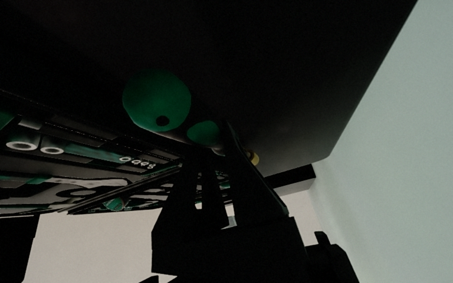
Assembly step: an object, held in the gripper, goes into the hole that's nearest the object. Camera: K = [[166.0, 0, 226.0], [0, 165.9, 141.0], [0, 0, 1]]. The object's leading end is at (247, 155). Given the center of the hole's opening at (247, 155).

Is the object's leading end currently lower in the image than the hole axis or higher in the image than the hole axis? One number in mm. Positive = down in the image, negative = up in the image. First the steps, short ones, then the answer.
Leading end at (247, 155), hole at (247, 155)
Gap along the axis ≈ 6.9 mm
Pushed straight in, it lands at (248, 156)
Its miss has a component of 0.8 px down in the image
Scale that way ≈ 0.62 px/mm
Offset = 0.8 / 0.62 = 1.3 mm
=> 1.3
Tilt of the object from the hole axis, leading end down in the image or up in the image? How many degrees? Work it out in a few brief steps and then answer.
Leading end at (247, 155)
50 mm back along its center line: (239, 150)
If it were straight, that would be at (235, 146)
The difference has a component of 4.4 px down in the image
At about 0.76 px/mm, that's 4.4 / 0.76 = 5.8 mm
Its rear end leans asin(5.8 / 50) = 7° that way, so its leading end points up in the image
=> 7° up
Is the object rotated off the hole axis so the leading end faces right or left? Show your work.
Leading end at (247, 155)
50 mm back along its center line: (239, 150)
If it were straight, that would be at (235, 146)
The difference has a component of 3.2 px right
At about 0.76 px/mm, that's 3.2 / 0.76 = 4.2 mm
Its rear end leans asin(4.2 / 50) = 5° that way, so its leading end points left
=> left
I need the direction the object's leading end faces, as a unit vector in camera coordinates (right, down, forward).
[0.32, 0.20, 0.93]
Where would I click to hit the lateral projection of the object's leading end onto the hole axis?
(246, 154)
